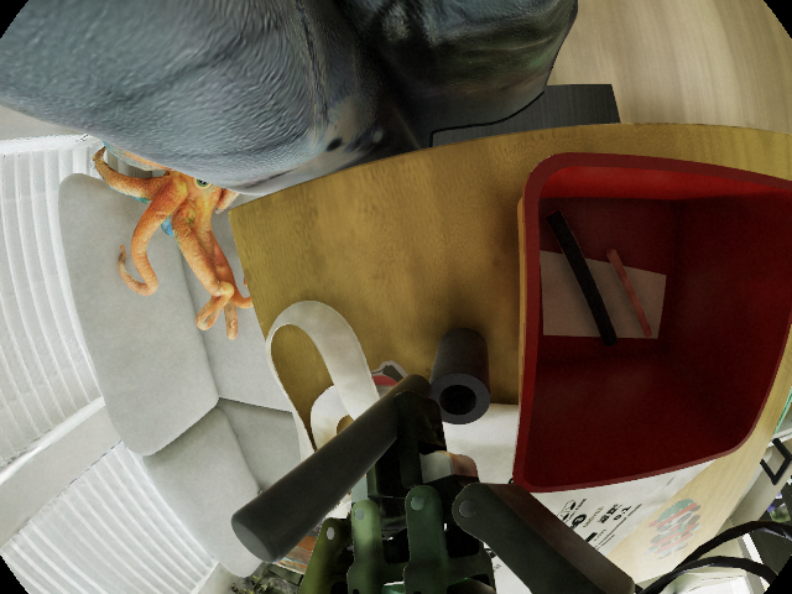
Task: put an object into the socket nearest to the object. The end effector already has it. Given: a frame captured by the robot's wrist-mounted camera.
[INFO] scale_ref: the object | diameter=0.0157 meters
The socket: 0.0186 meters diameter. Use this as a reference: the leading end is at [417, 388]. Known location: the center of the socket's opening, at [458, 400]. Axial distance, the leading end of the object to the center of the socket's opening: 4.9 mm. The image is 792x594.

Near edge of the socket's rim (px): [461, 384]
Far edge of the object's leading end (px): [414, 402]
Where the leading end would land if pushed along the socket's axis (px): [418, 382]
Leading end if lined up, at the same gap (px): [457, 406]
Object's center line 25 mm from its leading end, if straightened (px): [407, 421]

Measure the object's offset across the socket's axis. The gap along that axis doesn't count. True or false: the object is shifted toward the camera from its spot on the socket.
True

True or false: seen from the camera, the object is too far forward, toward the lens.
True

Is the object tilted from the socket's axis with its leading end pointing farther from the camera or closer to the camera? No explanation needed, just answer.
Farther

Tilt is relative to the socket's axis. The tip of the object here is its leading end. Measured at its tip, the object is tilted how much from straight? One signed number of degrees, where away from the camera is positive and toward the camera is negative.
+8°

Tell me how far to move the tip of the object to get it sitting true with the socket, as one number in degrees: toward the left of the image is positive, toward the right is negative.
13°

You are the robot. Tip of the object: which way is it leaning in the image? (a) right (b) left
a
